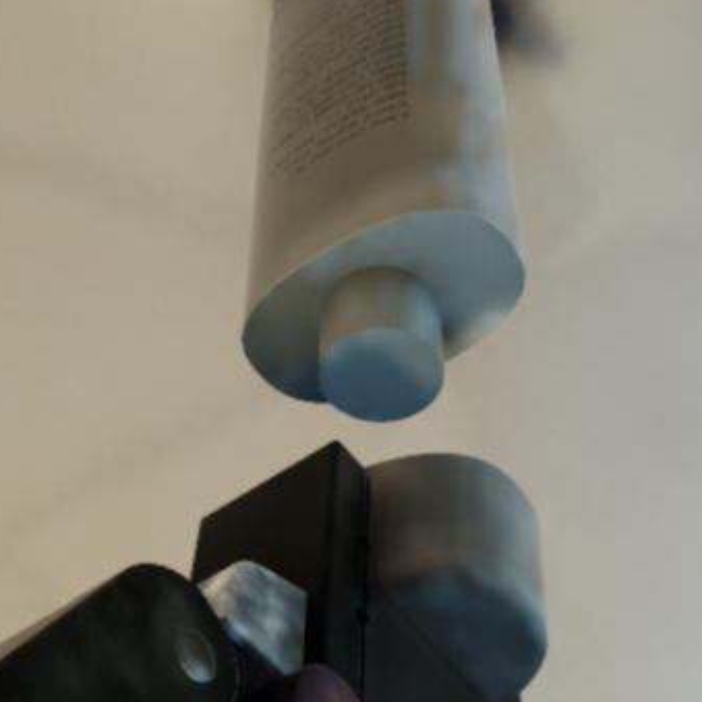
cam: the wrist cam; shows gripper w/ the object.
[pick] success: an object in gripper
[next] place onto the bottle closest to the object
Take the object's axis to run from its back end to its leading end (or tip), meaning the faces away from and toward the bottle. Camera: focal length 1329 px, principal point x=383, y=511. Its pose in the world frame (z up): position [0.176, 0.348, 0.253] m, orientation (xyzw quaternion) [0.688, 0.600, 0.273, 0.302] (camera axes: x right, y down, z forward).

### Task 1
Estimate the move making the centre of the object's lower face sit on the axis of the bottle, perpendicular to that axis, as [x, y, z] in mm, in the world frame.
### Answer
[-1.5, 2.2, 0.0]
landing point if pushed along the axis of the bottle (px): x=367, y=386
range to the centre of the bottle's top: 19.1 cm

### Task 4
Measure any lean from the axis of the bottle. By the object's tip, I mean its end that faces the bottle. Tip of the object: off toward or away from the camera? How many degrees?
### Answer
Away, 8°

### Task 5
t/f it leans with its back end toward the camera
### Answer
true
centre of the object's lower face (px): x=368, y=565

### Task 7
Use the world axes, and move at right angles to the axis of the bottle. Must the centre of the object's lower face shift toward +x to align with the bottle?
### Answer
no

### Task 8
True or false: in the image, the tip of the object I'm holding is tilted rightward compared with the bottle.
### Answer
True

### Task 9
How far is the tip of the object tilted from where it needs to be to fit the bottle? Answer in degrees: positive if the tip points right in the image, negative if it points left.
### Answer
+3°

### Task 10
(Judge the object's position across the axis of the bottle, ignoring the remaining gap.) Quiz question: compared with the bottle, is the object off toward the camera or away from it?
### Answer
Away from it

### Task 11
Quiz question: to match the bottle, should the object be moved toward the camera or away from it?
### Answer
Toward it

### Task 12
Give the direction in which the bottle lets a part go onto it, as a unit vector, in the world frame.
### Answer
[0.00, 0.00, -1.00]
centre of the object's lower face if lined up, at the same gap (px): x=384, y=556

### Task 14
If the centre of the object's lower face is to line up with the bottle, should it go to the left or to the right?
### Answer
right

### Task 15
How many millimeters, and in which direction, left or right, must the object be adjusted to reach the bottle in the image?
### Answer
2.0 mm, right

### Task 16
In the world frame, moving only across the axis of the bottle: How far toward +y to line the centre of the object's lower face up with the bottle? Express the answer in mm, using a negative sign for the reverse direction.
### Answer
2.2
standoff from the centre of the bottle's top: 33.5 mm
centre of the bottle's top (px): x=381, y=377
